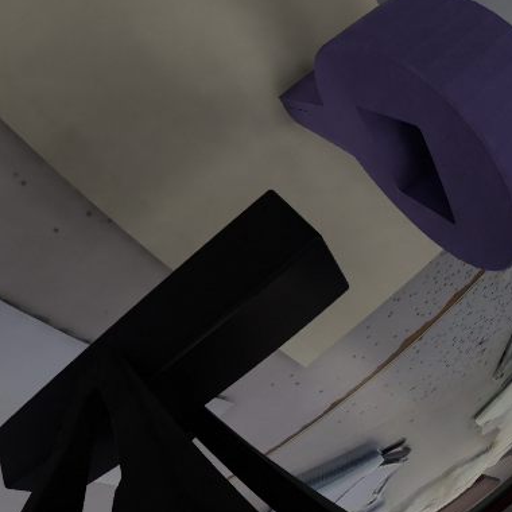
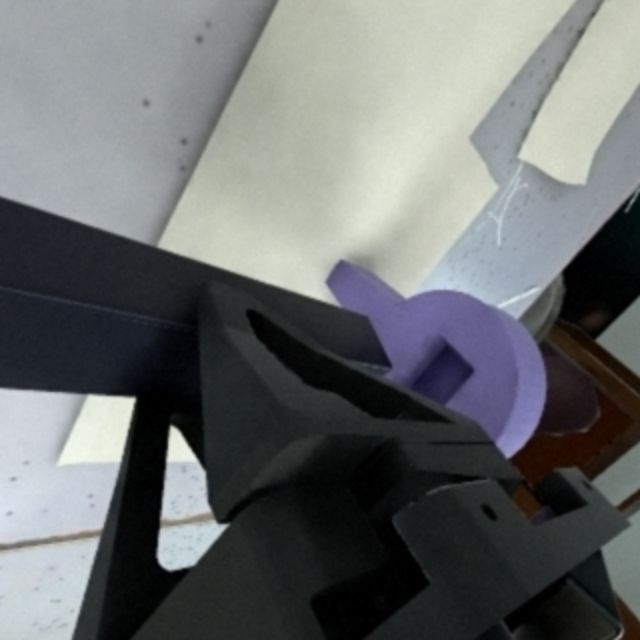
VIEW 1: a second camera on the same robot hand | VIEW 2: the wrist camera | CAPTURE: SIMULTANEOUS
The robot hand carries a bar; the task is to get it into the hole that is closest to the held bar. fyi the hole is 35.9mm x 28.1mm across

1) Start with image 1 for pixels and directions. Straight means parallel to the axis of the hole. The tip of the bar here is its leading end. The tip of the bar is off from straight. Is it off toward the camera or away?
away
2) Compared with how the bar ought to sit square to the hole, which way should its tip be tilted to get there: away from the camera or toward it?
Toward it
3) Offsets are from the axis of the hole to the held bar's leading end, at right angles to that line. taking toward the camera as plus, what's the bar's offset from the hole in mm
-15.9 mm
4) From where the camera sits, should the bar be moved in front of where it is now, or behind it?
in front
